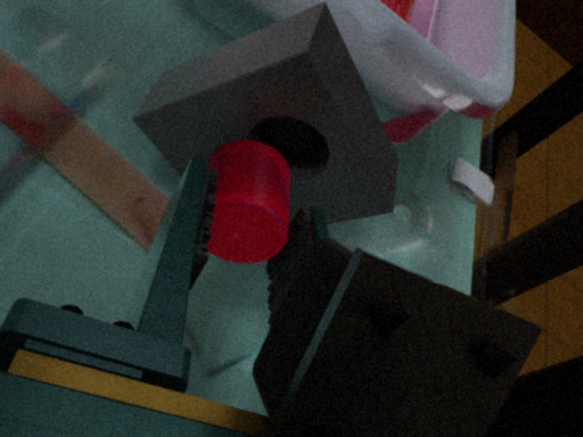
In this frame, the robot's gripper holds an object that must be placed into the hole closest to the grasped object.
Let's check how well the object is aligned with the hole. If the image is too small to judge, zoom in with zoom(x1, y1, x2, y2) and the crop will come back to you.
zoom(150, 70, 380, 300)
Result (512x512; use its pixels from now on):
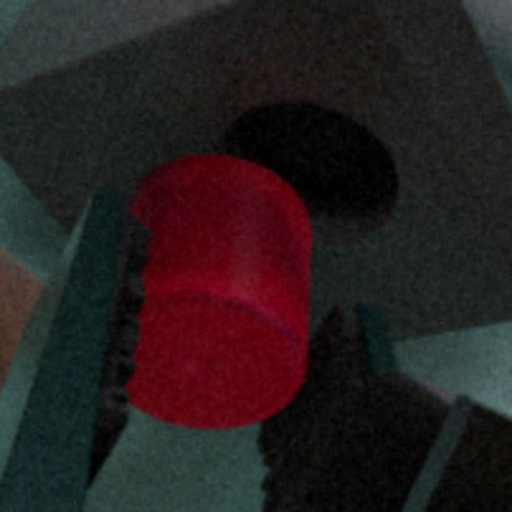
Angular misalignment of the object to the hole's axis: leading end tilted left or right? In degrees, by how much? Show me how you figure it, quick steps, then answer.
Leading end at [218, 227]
20 mm back along its center line: [202, 321]
If it were straight, that would be at [180, 322]
The difference has a component of 20.8 px right
At about 7.1 px/mm, that's 20.8 / 7.1 = 2.9 mm
Its tail end leans asin(2.9 / 20) = 8° that way, so its leading end points left
Final answer: Left, 8°
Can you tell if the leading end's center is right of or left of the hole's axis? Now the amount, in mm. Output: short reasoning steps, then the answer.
Leading end at [218, 227], hole at [304, 177]
Gap along the axis ≈ 15.7 mm
Pushed straight in, it lands at [243, 161]
Its miss has a component of 63.1 px left
Scale that way ≈ 6.17 px/mm
Offset = 63.1 / 6.17 = 10.2 mm
Final answer: Left, 10.2 mm
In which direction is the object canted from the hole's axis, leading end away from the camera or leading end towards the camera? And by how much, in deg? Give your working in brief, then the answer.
If it were straight, the object would be seen about 47° from end-on
It's seen about 42° from end-on
Its tail end leans 47 - 42 = 5° towards the camera, so its leading end points away from the camera
Final answer: Away, 5°
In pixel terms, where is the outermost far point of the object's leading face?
[198, 289]
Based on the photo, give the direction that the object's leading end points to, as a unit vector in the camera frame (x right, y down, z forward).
[0.05, -0.73, 0.68]
